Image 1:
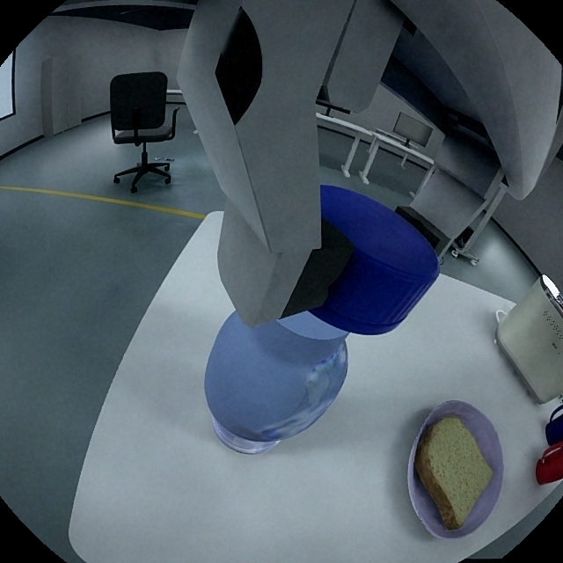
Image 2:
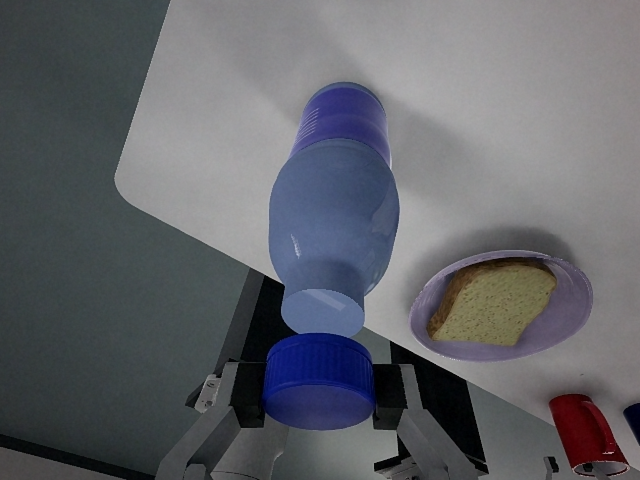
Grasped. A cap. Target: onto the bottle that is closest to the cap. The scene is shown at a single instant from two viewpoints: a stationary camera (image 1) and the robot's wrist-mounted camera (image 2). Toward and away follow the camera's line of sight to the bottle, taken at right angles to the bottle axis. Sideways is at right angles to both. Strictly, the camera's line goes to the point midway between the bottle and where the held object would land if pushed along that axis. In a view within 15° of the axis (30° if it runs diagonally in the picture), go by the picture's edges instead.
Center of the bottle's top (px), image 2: (322, 317)
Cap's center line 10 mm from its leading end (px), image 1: (360, 246)
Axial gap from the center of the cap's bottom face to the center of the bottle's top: 16 mm
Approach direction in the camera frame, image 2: [0.09, -0.65, 0.76]
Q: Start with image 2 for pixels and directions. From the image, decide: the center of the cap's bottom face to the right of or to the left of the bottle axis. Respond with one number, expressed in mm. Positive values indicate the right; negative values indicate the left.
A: 1
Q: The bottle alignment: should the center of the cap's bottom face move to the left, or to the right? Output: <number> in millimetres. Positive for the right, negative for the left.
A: -1
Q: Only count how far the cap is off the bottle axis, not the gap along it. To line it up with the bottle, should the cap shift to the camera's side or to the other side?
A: the camera's side
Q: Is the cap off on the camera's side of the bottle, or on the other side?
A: the other side
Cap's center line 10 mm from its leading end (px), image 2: (318, 387)
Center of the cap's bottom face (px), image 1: (344, 275)
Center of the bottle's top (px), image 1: (312, 296)
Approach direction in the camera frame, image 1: [-0.23, 0.69, 0.69]
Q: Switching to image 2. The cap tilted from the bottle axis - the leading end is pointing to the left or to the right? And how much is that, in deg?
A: 3.5° left
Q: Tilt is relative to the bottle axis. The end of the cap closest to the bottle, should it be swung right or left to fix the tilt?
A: It should be swung right.
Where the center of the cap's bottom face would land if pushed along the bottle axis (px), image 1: (324, 311)
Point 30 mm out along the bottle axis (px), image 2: (315, 388)
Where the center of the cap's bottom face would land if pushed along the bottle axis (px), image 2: (323, 327)
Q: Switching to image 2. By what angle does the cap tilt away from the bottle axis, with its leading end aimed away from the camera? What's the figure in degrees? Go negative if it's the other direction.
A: 0.4
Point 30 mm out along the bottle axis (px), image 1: (347, 219)
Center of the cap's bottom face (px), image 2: (319, 362)
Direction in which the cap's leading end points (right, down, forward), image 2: [0.03, -0.65, 0.76]
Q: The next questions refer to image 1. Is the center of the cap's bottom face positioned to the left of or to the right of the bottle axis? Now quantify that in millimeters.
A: 6 mm right
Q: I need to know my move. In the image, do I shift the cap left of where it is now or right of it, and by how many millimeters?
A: Left of it, 6 mm
